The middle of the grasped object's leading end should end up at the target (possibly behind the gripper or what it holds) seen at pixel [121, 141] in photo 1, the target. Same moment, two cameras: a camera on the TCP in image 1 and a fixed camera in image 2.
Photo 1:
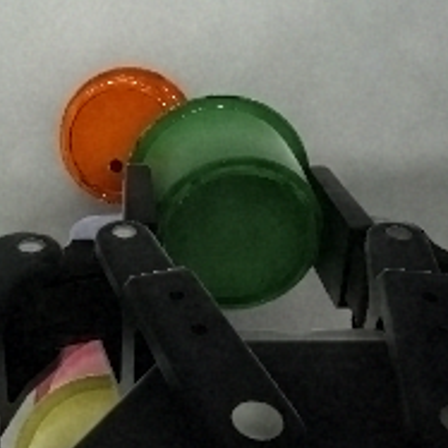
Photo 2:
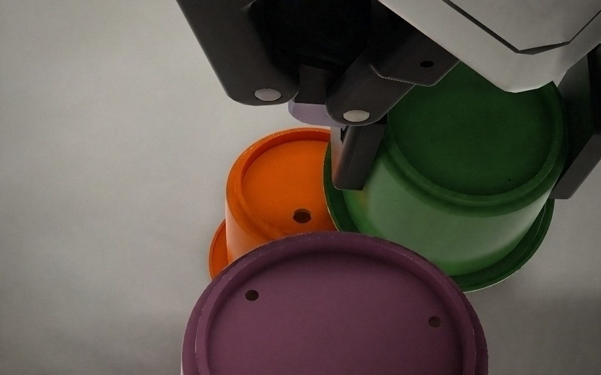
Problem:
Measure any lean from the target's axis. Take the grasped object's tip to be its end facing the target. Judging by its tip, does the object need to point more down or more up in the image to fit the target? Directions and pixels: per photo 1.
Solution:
down

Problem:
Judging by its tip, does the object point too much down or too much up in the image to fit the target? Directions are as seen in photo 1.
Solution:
up

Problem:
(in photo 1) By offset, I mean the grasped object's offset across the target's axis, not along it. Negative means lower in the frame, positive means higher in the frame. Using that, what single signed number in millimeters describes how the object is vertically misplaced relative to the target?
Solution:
-11 mm

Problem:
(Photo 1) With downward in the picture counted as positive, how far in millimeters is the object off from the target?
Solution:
+11 mm

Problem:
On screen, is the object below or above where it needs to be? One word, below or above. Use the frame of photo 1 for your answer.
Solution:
below

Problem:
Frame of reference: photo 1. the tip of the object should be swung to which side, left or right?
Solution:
right

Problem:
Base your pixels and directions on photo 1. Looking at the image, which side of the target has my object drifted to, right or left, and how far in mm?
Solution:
Right, 29 mm

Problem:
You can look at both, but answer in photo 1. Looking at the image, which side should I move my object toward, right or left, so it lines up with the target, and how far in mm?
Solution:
Left, 29 mm
